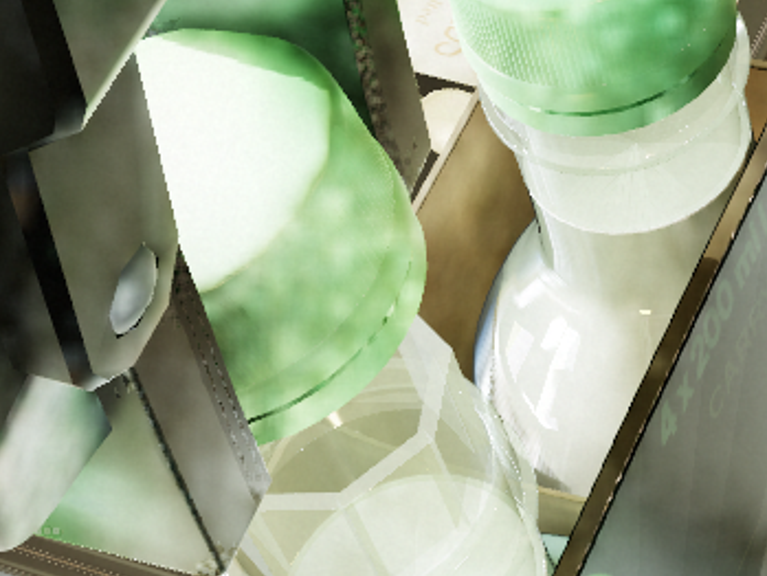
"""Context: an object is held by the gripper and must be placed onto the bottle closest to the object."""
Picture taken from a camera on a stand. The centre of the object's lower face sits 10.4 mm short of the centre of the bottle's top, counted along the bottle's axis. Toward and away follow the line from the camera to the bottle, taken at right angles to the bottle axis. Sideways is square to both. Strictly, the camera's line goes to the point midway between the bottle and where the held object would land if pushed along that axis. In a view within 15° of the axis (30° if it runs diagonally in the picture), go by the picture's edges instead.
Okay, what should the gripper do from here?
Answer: Swing the object's top 6° to the right, pivoting on its leading end. Move the object 2.5 mm nearer to the camera. Then push it straight on.
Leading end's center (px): (260, 300)
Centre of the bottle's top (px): (317, 397)
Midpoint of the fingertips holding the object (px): (204, 322)
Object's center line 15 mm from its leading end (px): (175, 186)
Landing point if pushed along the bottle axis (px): (299, 377)
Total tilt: 6°
